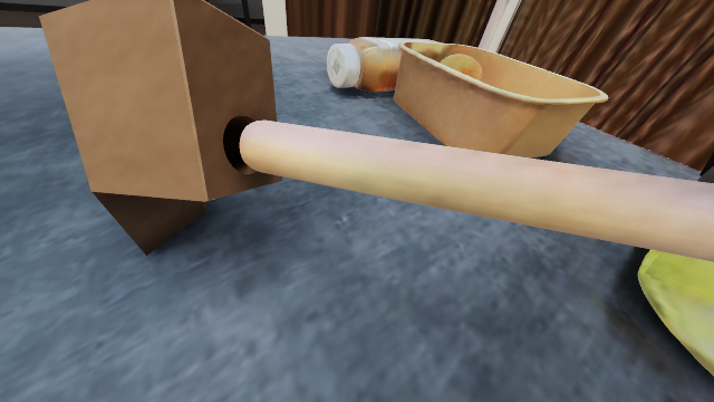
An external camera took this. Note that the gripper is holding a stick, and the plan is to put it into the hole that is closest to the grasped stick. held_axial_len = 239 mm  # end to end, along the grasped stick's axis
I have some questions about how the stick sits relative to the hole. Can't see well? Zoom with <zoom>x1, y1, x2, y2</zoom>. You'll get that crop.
<zoom>200, 50, 450, 300</zoom>
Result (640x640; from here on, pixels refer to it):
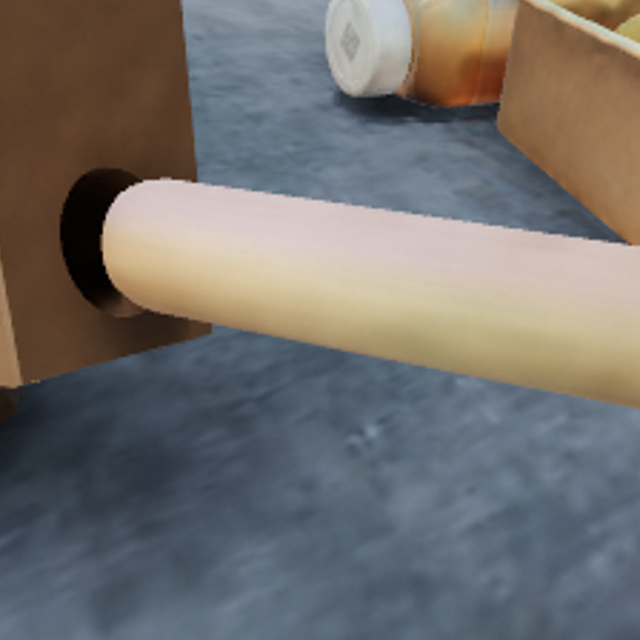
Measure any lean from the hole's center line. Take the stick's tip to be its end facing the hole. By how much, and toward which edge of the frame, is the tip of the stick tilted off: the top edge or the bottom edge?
8.4° toward the top edge
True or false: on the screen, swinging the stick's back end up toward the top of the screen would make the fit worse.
False
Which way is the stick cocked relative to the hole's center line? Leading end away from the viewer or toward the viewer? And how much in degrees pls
Toward, 2.0 degrees
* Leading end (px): [131, 241]
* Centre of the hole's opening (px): [122, 244]
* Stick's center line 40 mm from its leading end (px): [462, 298]
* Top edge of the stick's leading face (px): [132, 184]
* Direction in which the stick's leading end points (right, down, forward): [-0.95, -0.20, 0.23]
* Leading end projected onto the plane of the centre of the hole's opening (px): [122, 241]
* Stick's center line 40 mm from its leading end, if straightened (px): [464, 239]
